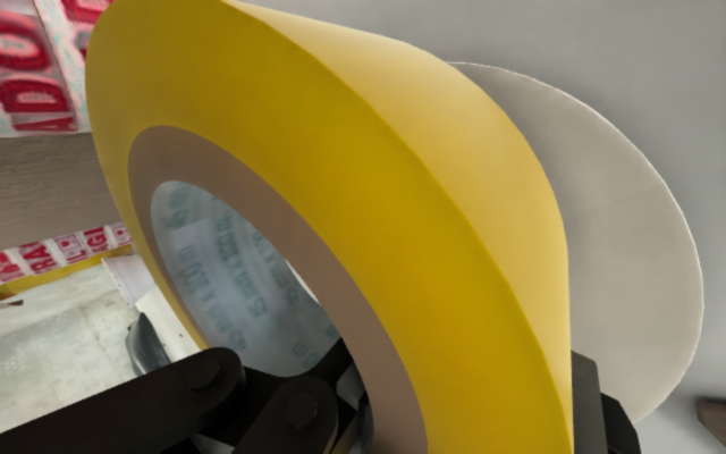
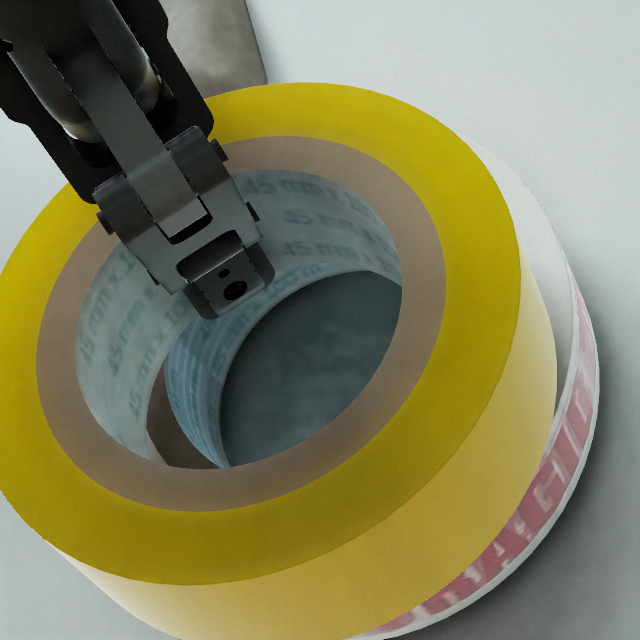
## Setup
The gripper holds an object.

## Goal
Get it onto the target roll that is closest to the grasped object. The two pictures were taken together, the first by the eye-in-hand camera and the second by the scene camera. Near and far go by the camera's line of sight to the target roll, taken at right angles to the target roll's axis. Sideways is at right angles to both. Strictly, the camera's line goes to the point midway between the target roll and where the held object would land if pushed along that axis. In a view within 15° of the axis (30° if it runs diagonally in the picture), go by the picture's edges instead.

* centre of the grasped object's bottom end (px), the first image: (342, 251)
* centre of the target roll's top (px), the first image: (408, 277)
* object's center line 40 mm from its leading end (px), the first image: (246, 327)
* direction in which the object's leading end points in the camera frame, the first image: [0.55, -0.41, 0.72]
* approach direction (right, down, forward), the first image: [0.63, -0.33, 0.71]
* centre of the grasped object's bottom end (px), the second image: (293, 397)
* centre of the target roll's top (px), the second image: (303, 340)
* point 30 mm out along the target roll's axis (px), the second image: (263, 291)
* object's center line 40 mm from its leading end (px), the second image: (235, 314)
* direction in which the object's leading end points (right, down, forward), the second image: [0.31, 0.50, 0.81]
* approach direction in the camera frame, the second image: [0.31, 0.41, 0.86]
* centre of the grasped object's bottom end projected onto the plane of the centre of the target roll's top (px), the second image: (313, 419)
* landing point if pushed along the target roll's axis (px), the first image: (368, 236)

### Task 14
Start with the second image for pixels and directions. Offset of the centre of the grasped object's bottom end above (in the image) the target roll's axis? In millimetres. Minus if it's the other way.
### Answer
-22.4

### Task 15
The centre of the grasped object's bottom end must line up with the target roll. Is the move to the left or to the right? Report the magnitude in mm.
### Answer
left, 2.7 mm

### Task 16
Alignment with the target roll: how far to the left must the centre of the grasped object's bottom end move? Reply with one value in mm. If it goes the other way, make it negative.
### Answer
2.7

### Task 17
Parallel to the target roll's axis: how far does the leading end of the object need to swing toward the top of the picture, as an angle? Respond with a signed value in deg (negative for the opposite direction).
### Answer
6

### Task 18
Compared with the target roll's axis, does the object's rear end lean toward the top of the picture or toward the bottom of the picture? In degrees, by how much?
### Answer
up, 6 degrees
